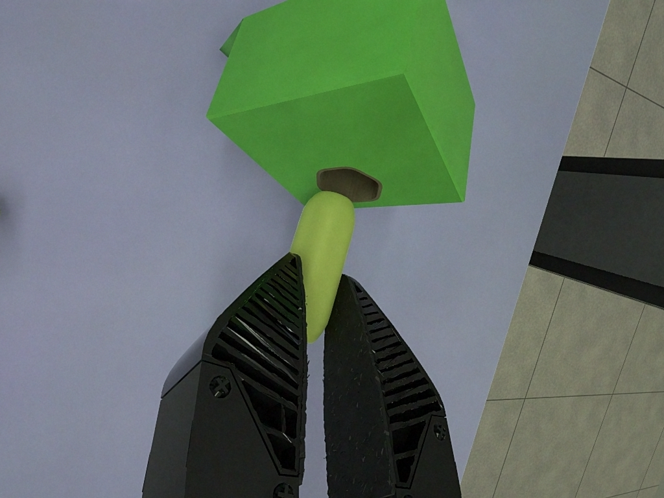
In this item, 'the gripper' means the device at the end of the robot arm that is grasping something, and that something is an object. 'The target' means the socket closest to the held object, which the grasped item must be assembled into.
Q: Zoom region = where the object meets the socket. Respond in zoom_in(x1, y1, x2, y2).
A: zoom_in(220, 150, 410, 340)
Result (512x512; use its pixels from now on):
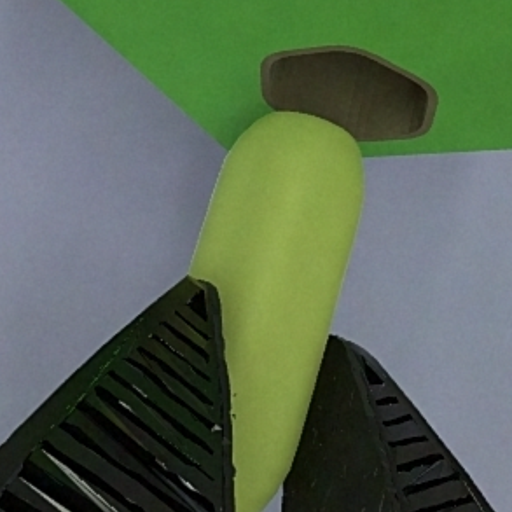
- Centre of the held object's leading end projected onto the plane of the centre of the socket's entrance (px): [317, 98]

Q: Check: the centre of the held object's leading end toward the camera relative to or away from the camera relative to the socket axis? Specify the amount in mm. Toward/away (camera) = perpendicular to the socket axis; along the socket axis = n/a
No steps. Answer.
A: Away, 2.1 mm
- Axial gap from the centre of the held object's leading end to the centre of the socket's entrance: 5.2 mm
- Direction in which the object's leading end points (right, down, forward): [0.27, -0.93, 0.24]

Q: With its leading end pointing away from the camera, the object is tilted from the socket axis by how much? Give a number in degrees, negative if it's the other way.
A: -5.8

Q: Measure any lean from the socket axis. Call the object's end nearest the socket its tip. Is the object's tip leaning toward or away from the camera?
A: It's leaning toward the camera.
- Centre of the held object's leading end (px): [310, 131]
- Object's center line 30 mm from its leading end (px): [248, 340]
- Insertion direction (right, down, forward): [0.21, -0.92, 0.33]
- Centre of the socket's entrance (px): [347, 97]

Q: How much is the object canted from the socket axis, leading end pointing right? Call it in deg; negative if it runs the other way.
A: 3.3
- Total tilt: 6.7°
